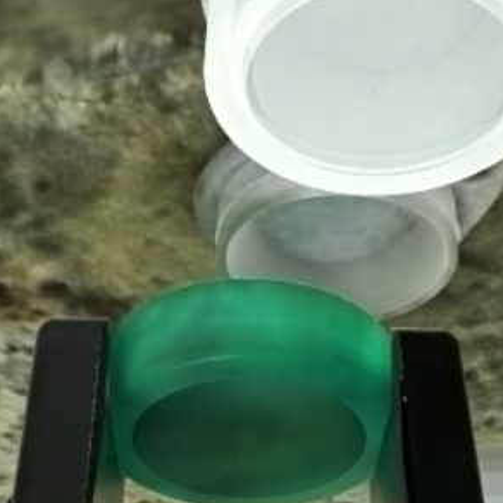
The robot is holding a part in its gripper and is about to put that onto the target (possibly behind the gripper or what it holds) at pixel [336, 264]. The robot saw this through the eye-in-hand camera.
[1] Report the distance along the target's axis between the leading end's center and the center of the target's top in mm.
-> 13.7 mm
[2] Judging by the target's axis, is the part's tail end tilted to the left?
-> no
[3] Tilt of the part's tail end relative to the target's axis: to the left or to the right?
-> right
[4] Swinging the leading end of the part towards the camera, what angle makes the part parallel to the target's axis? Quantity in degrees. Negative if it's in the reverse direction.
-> 6
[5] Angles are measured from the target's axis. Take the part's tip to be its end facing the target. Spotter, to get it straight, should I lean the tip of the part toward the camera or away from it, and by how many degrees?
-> Toward the camera, 6°
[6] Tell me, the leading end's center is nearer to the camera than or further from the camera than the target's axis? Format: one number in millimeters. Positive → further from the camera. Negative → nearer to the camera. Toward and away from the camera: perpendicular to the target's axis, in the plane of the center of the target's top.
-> -0.8
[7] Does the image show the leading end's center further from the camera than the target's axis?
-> no
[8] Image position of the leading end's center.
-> [249, 368]
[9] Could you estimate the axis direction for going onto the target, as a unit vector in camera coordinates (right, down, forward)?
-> [0.02, -0.89, 0.46]
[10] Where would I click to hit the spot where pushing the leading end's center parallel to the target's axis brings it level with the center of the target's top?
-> [253, 259]
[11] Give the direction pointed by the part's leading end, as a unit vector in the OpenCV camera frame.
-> [-0.01, -0.84, 0.55]
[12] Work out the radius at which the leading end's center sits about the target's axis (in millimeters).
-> 9.3 mm
